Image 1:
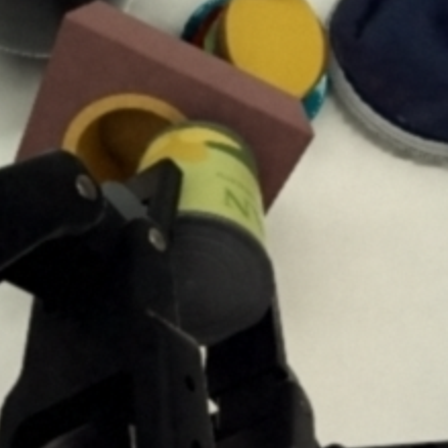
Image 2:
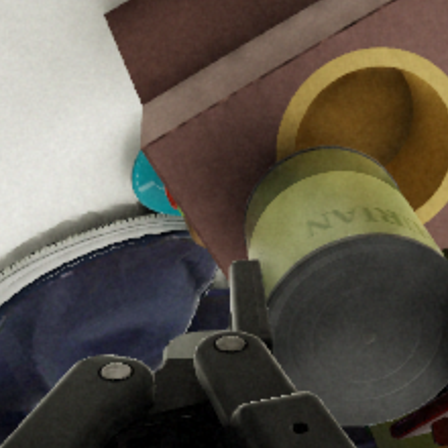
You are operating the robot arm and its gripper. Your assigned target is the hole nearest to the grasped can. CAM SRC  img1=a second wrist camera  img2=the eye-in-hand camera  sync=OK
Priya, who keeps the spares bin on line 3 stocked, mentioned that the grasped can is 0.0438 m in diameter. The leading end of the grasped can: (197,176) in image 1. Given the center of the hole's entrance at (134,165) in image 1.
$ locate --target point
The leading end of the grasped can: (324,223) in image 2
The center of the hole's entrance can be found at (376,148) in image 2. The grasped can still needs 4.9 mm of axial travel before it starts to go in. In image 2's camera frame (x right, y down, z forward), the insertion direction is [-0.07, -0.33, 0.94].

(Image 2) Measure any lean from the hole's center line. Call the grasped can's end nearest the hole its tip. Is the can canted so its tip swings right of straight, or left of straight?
Right

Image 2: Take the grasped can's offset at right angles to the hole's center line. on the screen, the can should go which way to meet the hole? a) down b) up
b

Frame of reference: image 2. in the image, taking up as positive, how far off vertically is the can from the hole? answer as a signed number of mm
-19.1 mm

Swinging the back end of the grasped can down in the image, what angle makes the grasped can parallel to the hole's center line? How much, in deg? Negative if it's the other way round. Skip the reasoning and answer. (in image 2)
0.1

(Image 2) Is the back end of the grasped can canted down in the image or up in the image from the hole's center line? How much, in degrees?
up, 0.1°

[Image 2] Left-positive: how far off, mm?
14.5 mm
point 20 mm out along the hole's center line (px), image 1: (123,189)
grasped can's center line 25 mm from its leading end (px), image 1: (195,212)
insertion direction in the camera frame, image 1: [0.05, -0.42, 0.91]
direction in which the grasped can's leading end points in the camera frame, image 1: [0.02, -0.46, 0.89]
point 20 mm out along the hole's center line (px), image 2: (398,171)
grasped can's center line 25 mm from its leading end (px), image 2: (339,262)
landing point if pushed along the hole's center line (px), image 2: (320,216)
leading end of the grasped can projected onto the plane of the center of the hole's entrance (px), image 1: (198,170)
